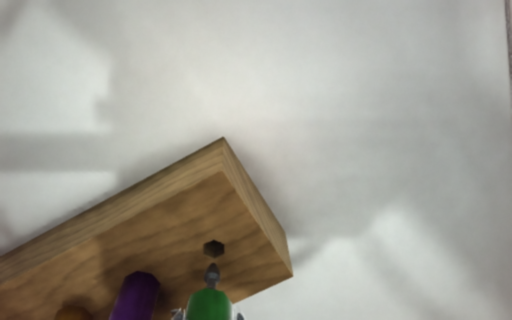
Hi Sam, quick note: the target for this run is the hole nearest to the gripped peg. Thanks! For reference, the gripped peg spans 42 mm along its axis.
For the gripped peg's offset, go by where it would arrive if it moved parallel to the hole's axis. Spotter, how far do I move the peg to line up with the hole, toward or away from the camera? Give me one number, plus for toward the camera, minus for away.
+2.3 mm
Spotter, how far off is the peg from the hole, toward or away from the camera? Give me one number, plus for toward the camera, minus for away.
-2.3 mm
